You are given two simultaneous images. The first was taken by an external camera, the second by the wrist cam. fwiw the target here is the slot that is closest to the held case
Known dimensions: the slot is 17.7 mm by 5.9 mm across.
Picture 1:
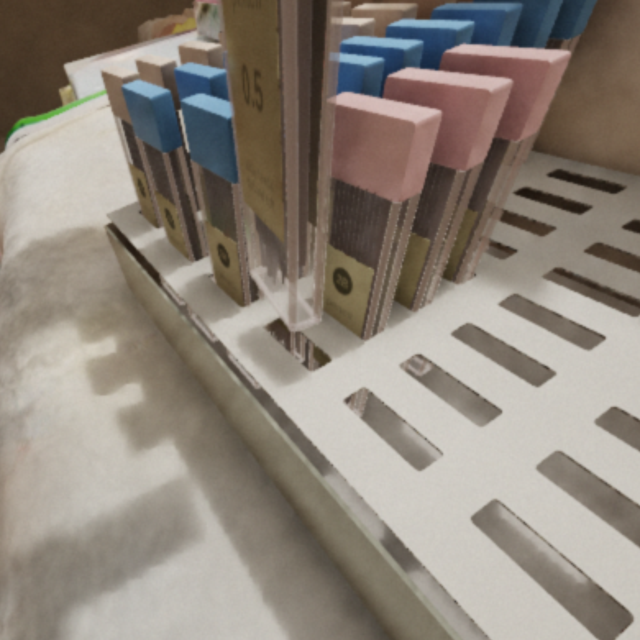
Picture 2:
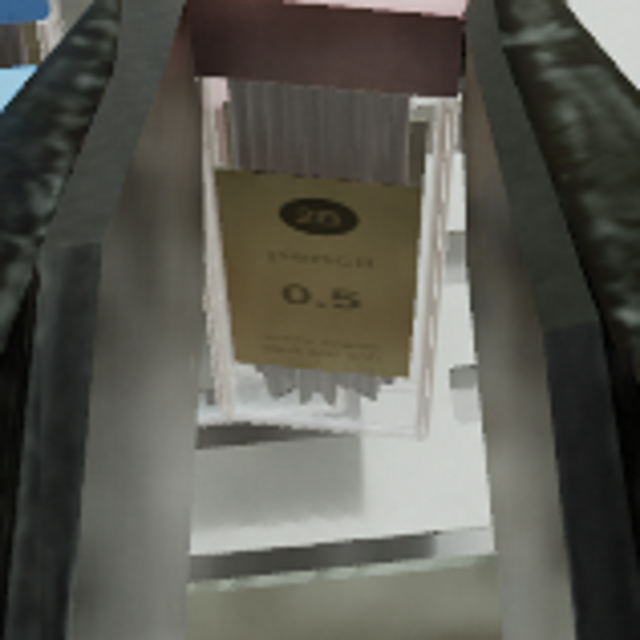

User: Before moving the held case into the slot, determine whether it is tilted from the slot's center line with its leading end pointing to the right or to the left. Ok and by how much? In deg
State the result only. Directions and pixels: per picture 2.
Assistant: right, 1 degree
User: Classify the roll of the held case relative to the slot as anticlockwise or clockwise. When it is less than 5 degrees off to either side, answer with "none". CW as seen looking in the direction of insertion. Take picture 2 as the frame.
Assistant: clockwise
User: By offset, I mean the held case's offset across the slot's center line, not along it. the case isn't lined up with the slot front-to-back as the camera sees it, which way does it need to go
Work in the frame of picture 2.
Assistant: back, away from the camera
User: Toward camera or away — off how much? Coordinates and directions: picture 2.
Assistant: 6.2 mm toward the camera.
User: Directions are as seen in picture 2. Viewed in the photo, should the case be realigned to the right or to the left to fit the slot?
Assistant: Left
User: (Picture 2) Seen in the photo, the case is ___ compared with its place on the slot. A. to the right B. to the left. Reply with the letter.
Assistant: A
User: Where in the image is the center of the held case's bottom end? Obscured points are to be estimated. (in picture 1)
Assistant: (281, 297)
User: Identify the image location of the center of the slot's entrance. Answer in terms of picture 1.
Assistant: (295, 342)
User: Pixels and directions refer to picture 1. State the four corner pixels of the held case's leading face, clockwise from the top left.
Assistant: (247, 274), (274, 265), (323, 323), (290, 335)
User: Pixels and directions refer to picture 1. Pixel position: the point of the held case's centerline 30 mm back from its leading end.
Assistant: (273, 74)
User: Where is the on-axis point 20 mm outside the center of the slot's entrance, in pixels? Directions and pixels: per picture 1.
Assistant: (296, 263)
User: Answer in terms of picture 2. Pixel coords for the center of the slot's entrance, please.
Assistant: (268, 413)
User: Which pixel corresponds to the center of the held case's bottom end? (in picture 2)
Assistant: (326, 403)
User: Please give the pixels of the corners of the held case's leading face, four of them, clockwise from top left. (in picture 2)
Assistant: (225, 364), (434, 384), (428, 444), (218, 423)
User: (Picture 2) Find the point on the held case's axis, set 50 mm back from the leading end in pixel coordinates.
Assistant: (321, 143)
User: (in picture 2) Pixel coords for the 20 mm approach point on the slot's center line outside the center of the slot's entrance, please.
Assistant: (265, 331)
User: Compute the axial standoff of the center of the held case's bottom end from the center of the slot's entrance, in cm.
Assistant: 1.90 cm
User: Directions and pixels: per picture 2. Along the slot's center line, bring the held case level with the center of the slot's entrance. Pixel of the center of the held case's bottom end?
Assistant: (324, 477)
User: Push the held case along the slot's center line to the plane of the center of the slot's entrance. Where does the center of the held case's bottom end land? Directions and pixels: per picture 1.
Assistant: (283, 369)
